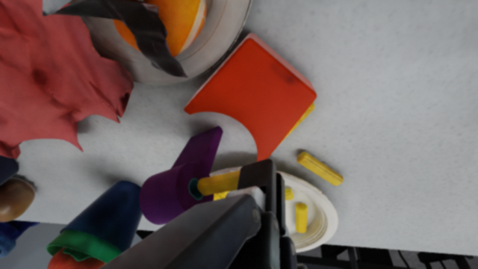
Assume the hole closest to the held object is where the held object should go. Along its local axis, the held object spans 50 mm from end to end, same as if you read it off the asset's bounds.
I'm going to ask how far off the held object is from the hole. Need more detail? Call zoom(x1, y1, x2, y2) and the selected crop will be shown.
zoom(170, 120, 270, 220)
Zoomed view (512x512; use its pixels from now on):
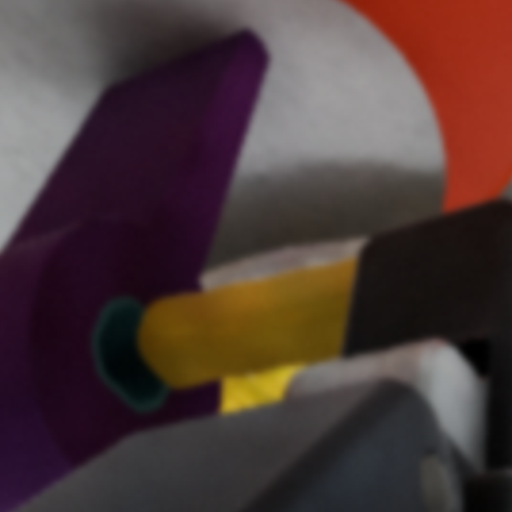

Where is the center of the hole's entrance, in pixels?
(135, 353)

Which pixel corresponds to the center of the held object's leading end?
(159, 345)

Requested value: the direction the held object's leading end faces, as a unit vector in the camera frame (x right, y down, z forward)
[-0.86, 0.27, 0.44]

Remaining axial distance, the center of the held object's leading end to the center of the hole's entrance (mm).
1.5 mm

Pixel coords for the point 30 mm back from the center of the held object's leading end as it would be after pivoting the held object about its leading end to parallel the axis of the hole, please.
(332, 299)

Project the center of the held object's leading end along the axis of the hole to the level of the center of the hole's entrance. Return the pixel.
(151, 347)

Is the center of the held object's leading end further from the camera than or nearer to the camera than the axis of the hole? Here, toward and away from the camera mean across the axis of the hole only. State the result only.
Further

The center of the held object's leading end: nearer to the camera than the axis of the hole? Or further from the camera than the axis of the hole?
Further
